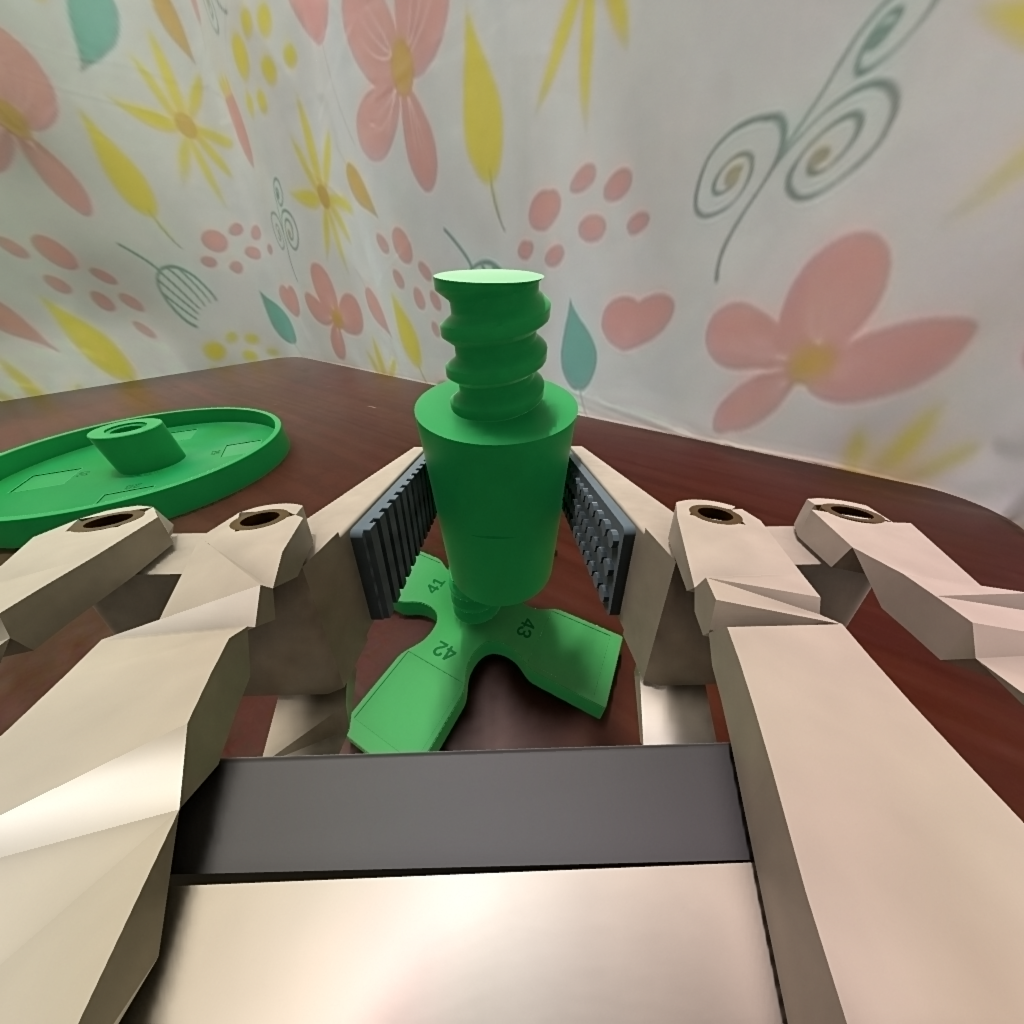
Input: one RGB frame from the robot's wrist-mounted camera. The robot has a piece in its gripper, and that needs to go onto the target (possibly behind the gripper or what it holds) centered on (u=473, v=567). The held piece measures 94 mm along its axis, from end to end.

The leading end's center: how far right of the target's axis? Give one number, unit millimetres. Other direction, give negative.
11.9

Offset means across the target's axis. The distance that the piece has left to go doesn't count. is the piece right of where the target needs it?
yes

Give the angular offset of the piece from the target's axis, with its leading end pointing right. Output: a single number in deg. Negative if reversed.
1

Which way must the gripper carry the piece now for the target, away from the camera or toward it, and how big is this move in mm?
Away from the camera, 3.4 mm.

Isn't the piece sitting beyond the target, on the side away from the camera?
No

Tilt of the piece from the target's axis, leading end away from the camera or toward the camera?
Away

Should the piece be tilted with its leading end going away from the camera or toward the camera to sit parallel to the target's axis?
Toward

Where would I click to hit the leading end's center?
[501, 559]

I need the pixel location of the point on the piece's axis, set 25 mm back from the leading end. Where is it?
[500, 516]

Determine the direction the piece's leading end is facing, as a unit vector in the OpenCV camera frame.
[-0.01, 0.72, 0.69]

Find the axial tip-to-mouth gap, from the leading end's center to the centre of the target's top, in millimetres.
7.1 mm

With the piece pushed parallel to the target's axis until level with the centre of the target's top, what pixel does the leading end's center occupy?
[501, 571]

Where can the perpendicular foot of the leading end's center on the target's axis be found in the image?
[472, 556]
